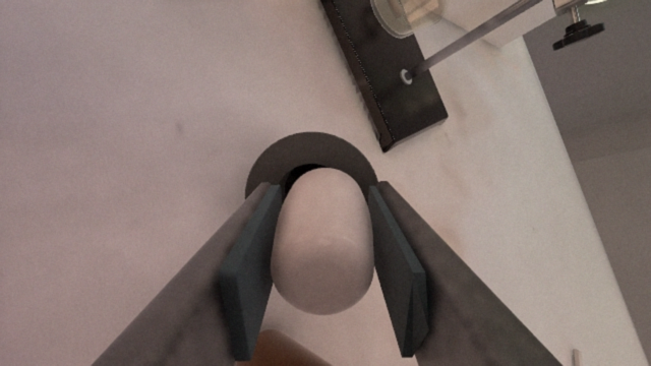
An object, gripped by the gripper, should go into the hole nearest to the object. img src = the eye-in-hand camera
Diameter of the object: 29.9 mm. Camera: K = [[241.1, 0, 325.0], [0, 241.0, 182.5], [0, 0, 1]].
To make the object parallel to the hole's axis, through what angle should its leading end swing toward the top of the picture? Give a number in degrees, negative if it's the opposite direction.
-8

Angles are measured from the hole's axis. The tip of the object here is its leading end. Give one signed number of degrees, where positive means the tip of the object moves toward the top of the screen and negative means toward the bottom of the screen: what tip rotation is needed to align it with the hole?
-8

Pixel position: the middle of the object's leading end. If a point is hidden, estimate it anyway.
[325, 204]

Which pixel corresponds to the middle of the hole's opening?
[312, 201]

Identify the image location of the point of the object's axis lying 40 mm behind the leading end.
[322, 270]

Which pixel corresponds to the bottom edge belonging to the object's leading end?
[325, 237]

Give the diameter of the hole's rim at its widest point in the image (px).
76 px

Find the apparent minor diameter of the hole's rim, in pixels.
73 px

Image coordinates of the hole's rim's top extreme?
[311, 163]

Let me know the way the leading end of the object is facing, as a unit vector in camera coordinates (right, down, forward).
[0.02, -0.30, 0.95]

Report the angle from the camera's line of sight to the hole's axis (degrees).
15 degrees

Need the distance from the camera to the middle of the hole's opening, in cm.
9.9 cm

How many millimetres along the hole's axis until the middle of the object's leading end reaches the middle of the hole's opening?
Hard to tell from nearly end-on: about 0 to 10 mm. A side view would help.

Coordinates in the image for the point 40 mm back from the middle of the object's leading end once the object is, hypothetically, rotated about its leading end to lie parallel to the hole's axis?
[321, 249]

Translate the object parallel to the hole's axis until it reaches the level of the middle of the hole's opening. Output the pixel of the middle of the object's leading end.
[326, 201]
